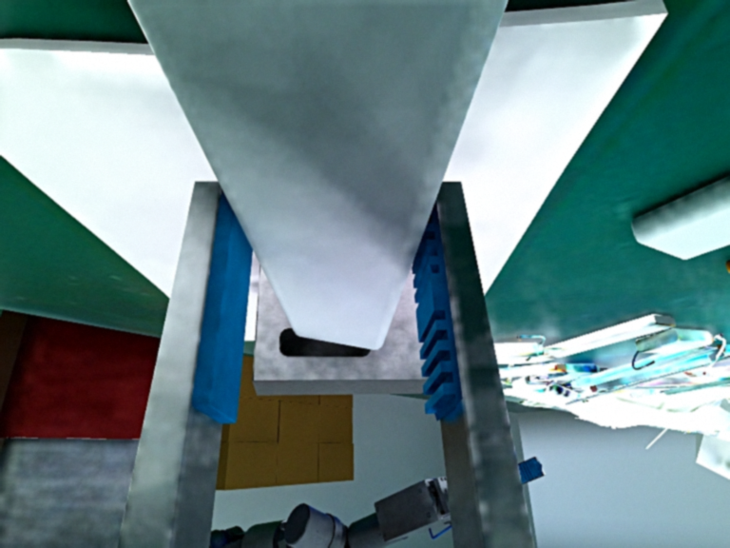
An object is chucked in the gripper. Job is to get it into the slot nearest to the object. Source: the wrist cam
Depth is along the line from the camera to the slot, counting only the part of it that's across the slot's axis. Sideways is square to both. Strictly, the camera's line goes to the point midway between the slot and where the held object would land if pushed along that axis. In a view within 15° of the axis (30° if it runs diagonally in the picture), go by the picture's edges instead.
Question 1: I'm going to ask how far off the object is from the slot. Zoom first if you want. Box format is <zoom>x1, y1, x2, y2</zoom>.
<zoom>210, 110, 520, 420</zoom>
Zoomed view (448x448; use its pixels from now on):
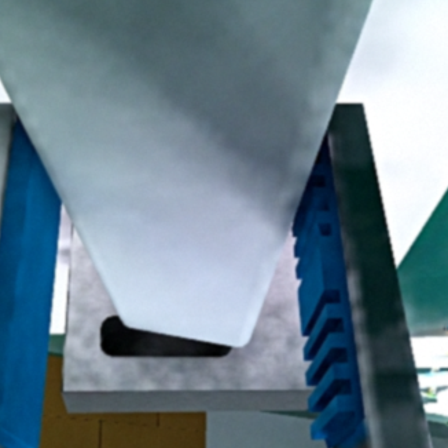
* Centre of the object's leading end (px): [186, 318]
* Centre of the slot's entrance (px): [167, 336]
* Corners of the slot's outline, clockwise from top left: [100, 315], [231, 317], [233, 357], [99, 356]
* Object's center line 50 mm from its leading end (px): [182, 268]
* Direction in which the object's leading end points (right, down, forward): [-0.04, 0.35, 0.93]
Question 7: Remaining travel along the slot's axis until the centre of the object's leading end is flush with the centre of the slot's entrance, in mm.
Can't tell exactly from nearly end-on: roughly 0 to 15 mm. A look from the side would settle it.
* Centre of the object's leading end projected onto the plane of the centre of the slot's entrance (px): [183, 325]
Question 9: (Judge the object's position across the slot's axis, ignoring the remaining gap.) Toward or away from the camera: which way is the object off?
Away from the camera
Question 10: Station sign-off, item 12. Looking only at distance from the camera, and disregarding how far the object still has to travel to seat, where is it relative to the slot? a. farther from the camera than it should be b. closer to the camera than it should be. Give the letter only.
a
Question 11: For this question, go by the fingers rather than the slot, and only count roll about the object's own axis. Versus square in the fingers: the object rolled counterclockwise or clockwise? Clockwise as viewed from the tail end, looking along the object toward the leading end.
Clockwise
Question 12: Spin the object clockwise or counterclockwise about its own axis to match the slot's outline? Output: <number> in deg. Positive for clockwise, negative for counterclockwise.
-12
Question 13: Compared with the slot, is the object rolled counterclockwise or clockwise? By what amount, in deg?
Clockwise, 12 degrees
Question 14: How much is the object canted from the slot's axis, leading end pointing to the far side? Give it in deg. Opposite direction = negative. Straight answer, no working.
5
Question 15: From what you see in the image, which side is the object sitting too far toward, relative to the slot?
The right
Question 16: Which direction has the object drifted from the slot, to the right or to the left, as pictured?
It has drifted to the right.
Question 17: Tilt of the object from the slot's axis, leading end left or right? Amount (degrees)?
Right, 7 degrees
